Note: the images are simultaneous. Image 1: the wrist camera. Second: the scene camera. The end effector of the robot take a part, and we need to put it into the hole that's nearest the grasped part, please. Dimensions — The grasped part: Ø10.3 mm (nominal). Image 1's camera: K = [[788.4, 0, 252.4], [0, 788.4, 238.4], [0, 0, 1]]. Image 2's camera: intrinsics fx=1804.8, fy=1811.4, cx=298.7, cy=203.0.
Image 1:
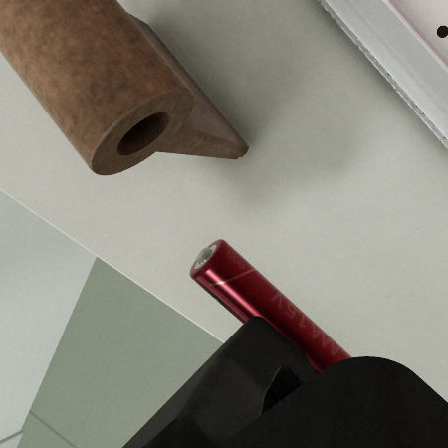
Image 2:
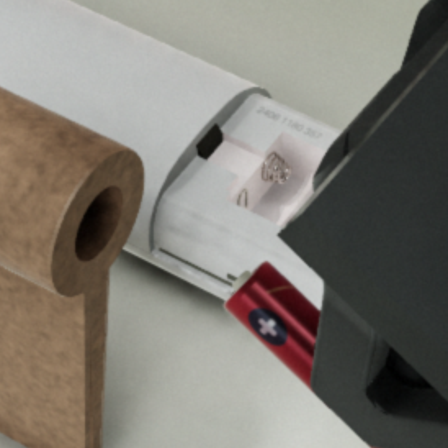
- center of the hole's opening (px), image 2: x=99, y=223
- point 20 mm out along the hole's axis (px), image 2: x=199, y=273
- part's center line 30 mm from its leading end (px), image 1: x=304, y=345

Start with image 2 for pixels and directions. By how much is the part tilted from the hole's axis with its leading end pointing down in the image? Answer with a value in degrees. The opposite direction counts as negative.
-17.5

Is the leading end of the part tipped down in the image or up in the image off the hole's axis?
up
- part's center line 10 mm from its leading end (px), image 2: x=284, y=321
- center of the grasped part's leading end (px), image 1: x=201, y=252
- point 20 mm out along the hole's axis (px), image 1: x=200, y=205
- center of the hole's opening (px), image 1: x=144, y=134
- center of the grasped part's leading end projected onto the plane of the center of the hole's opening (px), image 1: x=115, y=142

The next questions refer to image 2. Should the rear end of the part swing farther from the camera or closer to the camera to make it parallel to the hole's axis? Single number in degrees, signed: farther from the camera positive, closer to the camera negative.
-22.5

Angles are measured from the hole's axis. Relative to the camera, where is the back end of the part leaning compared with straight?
Away from the camera
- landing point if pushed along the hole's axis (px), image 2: x=86, y=202

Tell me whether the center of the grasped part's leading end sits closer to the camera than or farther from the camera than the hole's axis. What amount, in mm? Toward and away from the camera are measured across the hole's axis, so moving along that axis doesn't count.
closer, 8.2 mm

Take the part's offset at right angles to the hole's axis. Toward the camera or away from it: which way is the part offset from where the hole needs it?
Toward
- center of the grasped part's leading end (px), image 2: x=238, y=277
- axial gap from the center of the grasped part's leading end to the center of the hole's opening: 29.4 mm
